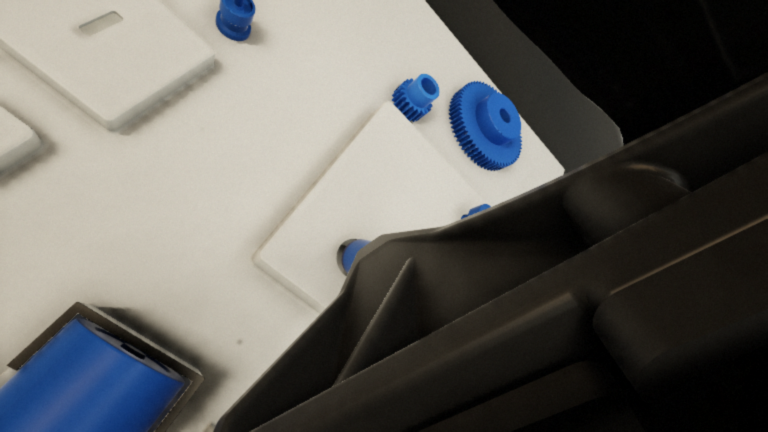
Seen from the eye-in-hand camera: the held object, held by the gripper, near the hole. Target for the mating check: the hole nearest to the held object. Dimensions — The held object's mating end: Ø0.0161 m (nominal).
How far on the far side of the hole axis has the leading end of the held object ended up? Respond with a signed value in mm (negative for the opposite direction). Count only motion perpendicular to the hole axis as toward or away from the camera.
0.1

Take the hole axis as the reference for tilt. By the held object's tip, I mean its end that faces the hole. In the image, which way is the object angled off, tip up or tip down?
Tip up

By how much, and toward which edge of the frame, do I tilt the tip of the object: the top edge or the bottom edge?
14° toward the bottom edge

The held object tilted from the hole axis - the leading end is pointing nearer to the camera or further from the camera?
further

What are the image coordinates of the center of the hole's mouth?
(355, 258)

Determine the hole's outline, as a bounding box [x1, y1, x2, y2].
[336, 239, 372, 278]

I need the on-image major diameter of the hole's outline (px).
40 px

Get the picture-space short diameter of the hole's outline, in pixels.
35 px

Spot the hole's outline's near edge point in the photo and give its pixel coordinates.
(337, 264)

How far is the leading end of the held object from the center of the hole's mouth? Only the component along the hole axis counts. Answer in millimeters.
3.2 mm

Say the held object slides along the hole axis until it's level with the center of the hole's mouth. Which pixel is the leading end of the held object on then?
(355, 259)

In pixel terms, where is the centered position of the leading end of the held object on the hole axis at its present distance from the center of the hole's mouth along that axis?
(358, 257)
